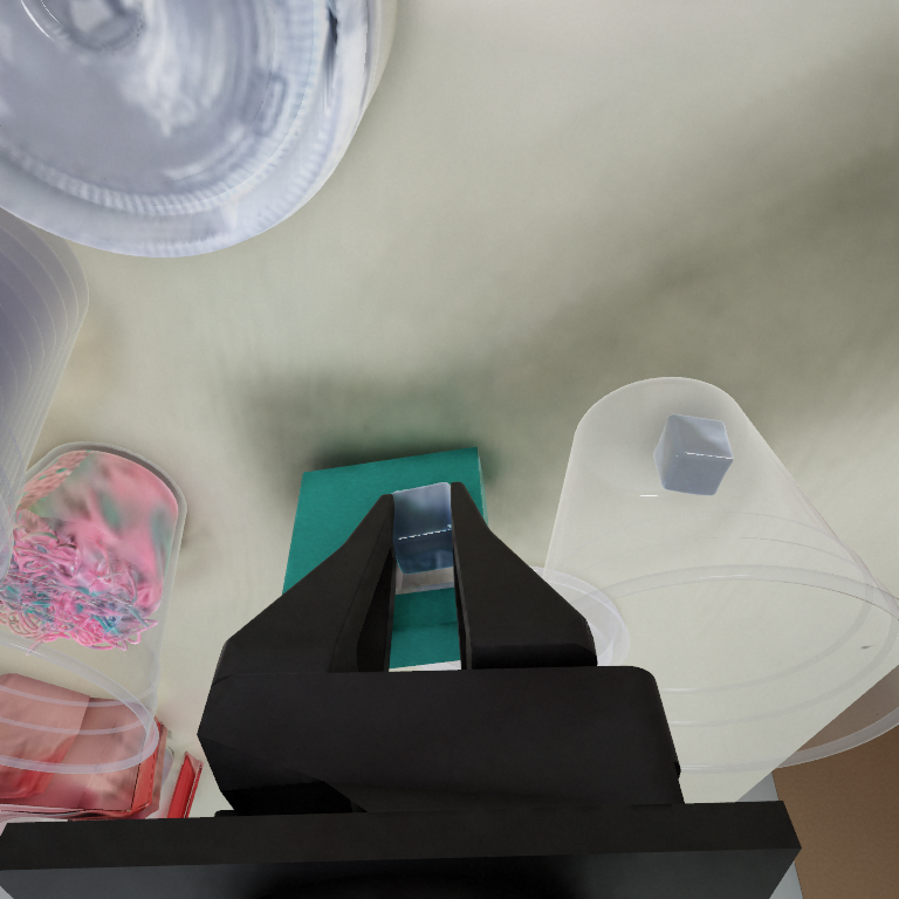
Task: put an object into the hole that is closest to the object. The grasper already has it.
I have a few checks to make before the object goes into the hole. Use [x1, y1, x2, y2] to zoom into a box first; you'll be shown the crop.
[350, 480, 520, 650]
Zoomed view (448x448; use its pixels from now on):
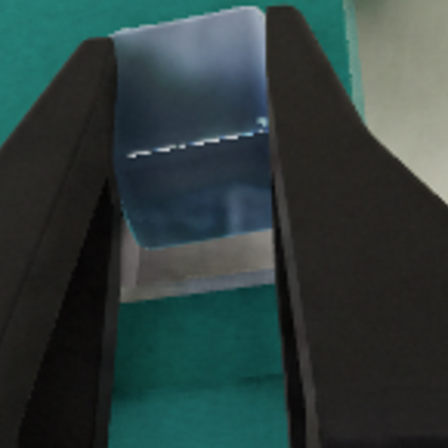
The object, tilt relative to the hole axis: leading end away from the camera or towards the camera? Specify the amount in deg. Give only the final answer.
5° away
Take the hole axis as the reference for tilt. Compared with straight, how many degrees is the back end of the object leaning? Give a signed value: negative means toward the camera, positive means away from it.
-5°
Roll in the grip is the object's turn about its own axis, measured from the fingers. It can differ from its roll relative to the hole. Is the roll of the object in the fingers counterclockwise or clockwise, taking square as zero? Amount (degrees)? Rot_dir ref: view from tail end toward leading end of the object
5° counterclockwise
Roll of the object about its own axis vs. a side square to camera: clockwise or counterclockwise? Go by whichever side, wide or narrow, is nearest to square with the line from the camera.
Clockwise
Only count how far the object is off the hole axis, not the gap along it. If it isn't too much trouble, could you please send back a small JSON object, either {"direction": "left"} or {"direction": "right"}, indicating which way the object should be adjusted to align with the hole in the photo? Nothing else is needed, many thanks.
{"direction": "left"}
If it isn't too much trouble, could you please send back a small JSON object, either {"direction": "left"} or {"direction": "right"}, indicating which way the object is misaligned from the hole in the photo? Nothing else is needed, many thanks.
{"direction": "right"}
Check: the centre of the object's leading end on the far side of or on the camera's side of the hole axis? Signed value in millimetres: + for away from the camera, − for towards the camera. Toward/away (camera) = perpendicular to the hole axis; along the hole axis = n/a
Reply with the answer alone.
-2.1
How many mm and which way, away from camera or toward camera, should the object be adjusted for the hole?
2.1 mm away from the camera.
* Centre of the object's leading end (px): (217, 174)
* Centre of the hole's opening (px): (205, 201)
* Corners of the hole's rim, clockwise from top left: (115, 142), (294, 117), (303, 264), (110, 289)
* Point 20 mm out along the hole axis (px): (169, 84)
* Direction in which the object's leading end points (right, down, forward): [0.16, 0.65, 0.74]
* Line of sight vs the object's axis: 35°
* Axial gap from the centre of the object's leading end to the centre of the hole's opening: 6.2 mm
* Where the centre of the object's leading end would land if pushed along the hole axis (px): (227, 209)
